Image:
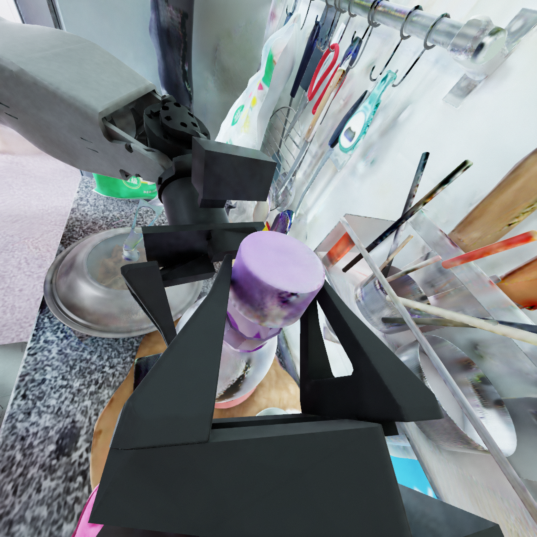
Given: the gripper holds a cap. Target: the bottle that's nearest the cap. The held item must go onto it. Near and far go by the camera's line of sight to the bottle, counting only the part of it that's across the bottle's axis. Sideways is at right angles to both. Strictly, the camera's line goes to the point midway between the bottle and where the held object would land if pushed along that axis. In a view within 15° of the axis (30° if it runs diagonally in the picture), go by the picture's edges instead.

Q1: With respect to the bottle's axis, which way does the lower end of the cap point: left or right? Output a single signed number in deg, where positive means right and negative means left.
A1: +9
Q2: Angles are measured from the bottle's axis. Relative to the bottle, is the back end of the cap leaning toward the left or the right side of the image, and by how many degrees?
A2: Toward the left side, 9 degrees
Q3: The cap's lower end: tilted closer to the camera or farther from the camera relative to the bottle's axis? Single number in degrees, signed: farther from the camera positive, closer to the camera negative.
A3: -7
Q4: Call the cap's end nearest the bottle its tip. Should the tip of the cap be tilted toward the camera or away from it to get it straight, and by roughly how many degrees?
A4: Away from the camera, 7°
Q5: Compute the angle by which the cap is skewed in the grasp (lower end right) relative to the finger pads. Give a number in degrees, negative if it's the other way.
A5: -1
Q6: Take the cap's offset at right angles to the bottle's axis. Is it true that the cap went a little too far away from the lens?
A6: Yes
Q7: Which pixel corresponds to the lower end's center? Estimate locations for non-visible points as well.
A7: (267, 290)
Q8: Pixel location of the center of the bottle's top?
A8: (257, 306)
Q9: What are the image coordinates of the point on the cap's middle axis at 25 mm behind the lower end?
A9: (283, 260)
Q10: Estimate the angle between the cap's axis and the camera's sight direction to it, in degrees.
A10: 43°
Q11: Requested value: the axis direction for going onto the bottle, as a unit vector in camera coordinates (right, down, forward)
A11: [-0.38, 0.55, 0.75]
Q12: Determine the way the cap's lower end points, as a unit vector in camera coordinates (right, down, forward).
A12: [-0.32, 0.69, 0.65]
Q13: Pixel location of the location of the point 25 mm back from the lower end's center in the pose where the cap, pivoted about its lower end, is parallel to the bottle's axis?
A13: (286, 267)
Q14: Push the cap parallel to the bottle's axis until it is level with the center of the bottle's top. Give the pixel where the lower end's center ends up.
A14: (260, 299)
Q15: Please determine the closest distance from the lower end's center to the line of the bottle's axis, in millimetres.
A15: 6.0 mm
